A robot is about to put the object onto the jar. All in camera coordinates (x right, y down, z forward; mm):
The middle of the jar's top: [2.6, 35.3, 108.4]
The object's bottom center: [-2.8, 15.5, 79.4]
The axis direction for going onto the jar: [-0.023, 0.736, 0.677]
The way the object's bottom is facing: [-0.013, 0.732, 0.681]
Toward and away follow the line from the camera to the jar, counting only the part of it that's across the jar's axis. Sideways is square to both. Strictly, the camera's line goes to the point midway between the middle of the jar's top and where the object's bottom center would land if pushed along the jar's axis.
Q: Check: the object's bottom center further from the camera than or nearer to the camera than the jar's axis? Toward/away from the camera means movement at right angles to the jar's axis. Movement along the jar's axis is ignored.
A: nearer
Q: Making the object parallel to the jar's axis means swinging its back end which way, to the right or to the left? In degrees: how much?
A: 1° right
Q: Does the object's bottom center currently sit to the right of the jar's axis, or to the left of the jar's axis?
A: left
